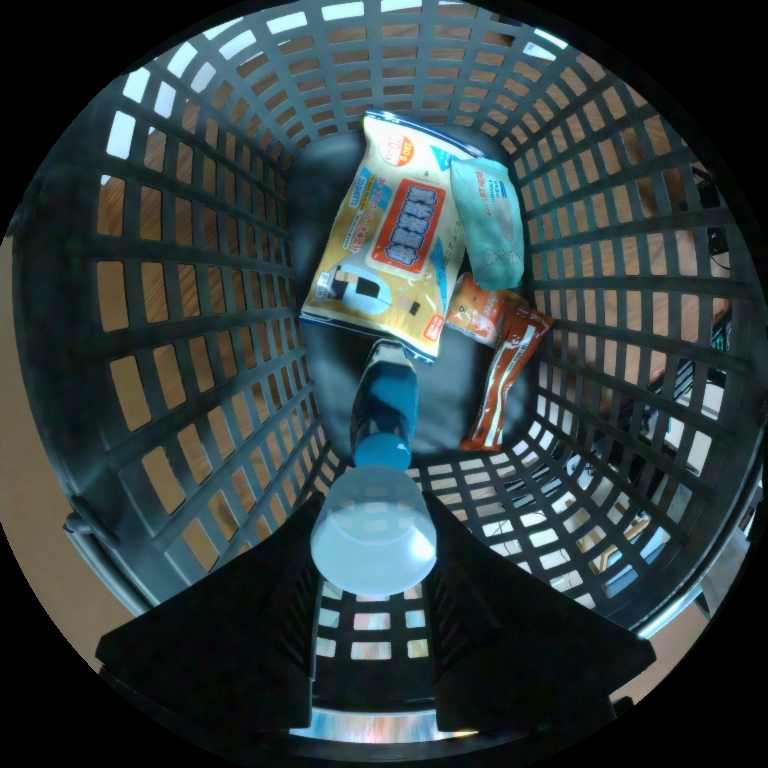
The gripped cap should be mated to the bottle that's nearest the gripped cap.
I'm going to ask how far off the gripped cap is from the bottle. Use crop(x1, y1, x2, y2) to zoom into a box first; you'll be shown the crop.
crop(270, 410, 500, 640)
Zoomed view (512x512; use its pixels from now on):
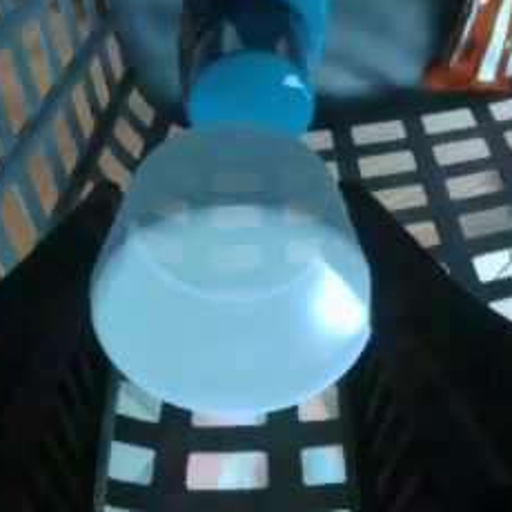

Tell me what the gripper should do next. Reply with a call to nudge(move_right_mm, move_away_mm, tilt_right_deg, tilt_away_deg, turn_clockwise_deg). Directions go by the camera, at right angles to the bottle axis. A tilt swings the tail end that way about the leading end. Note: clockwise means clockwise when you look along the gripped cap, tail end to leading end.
nudge(2.4, 1.8, -1, 13, 0)

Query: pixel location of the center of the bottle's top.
(251, 109)

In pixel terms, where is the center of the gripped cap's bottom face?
(233, 218)

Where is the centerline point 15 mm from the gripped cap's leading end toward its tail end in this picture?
(232, 271)

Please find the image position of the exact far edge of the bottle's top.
(249, 161)

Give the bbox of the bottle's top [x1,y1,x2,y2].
[187, 53, 314, 160]

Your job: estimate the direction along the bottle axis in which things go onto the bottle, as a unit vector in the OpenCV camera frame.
[0.00, -0.28, 0.96]

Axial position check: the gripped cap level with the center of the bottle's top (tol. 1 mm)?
no

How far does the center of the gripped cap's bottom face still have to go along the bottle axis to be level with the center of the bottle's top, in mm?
35.4 mm

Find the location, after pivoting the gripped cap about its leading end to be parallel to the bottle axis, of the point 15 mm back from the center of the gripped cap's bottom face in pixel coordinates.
(230, 290)
